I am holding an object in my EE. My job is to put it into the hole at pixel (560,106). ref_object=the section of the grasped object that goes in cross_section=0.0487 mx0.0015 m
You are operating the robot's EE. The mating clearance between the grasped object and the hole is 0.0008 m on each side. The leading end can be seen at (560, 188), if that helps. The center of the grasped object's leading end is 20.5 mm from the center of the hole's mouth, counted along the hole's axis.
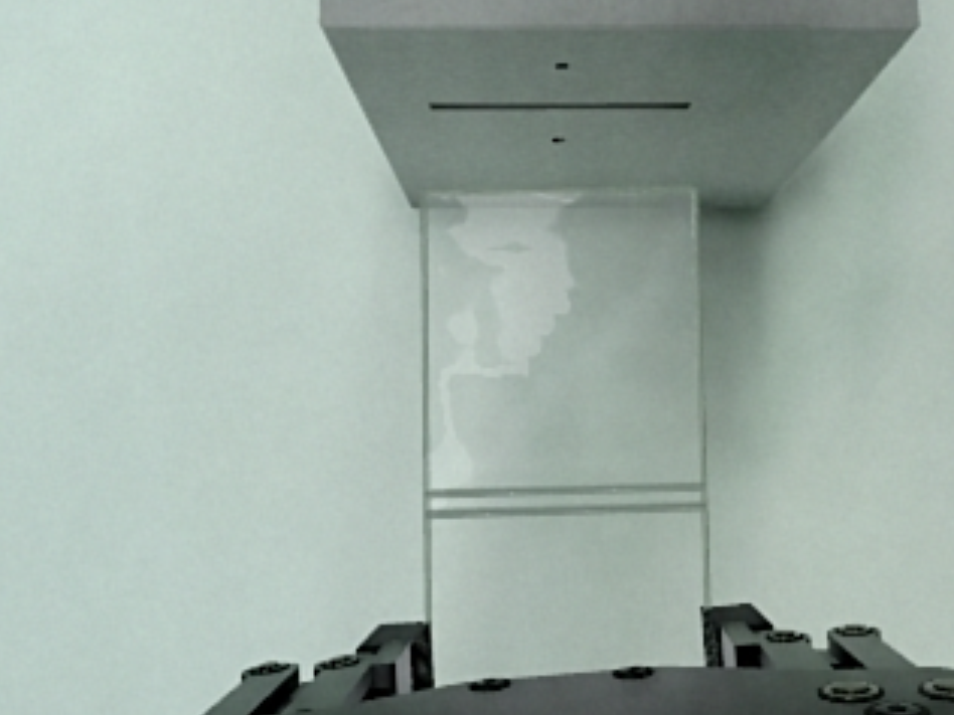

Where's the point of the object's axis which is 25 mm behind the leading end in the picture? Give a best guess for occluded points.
(563, 329)
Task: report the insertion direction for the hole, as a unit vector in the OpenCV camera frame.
[-0.03, -0.99, 0.15]
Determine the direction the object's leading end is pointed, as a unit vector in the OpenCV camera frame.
[-0.02, -1.00, 0.07]
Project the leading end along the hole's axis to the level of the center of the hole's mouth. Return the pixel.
(558, 77)
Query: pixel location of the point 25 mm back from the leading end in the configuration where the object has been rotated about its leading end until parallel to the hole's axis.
(562, 328)
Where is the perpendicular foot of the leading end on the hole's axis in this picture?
(562, 209)
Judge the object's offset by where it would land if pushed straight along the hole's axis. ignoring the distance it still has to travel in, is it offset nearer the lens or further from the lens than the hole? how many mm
nearer the lens, 14.0 mm
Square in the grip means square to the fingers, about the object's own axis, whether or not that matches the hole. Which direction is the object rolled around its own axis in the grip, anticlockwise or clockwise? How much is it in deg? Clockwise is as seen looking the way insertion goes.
1° clockwise
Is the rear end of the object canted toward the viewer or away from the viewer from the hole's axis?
away
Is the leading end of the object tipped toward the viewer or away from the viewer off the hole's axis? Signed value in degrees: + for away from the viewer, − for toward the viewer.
-5
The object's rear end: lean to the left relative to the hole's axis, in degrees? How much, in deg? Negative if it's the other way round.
0
